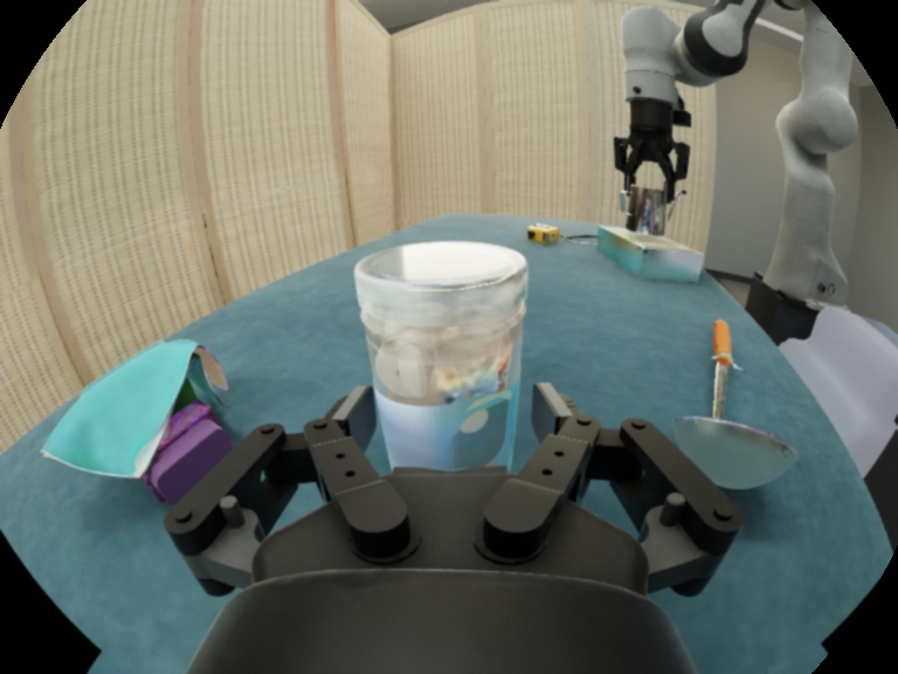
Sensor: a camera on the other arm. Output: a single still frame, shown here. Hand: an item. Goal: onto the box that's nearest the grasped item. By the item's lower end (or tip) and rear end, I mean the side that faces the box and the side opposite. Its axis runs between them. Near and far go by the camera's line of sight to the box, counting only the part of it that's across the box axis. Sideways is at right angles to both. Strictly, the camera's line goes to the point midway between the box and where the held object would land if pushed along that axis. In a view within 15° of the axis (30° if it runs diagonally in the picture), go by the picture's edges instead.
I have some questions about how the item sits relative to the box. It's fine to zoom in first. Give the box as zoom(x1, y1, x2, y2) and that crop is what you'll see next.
zoom(590, 150, 790, 350)
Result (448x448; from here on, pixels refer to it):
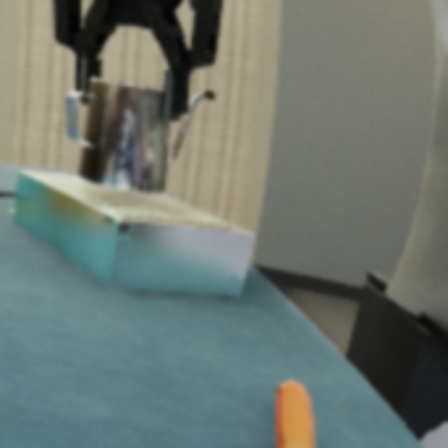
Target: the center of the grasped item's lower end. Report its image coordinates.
(121, 184)
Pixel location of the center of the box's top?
(128, 197)
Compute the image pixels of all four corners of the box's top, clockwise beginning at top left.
(17, 170), (133, 180), (255, 234), (119, 220)
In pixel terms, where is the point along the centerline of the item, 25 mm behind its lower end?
(125, 152)
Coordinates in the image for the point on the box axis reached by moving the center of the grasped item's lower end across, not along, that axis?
(129, 185)
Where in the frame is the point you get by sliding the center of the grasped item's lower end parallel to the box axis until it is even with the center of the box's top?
(120, 196)
